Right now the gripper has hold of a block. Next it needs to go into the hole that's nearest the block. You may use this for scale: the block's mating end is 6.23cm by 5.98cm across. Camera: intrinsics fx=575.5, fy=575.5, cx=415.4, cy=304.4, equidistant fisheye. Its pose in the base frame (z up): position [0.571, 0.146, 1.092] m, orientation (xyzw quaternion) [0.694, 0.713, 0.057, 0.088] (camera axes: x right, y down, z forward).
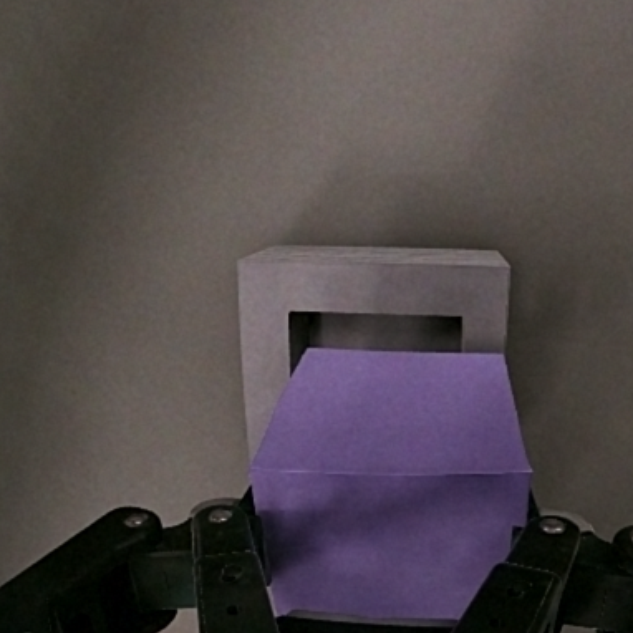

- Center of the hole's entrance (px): [375, 395]
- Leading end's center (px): [405, 433]
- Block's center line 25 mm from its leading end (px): [399, 479]
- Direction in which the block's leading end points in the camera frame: [0.05, -0.32, 0.95]
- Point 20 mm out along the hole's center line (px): [368, 417]
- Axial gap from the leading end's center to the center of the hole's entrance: 22.8 mm
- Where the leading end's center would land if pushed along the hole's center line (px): [409, 407]
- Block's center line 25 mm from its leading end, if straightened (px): [399, 469]
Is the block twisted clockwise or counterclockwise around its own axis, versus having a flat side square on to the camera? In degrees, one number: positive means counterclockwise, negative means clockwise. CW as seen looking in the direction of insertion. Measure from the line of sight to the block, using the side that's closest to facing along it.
6
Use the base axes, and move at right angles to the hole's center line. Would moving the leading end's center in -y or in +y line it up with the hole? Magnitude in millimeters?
12.2 mm -y
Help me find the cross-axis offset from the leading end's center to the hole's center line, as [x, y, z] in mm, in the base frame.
[-4.0, -12.2, 0.0]
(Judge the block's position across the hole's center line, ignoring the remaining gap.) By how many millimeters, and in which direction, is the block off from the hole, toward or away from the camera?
1.5 mm away from the camera
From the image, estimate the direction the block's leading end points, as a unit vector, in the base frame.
[-0.12, 0.00, -0.99]
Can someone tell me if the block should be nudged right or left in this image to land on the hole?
It should be nudged left.
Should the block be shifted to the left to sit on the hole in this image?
Yes
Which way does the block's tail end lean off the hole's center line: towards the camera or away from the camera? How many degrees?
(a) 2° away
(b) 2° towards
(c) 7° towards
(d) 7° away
d
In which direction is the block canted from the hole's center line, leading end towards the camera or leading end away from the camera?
Towards
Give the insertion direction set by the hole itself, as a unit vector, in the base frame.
[0.00, 0.00, -1.00]
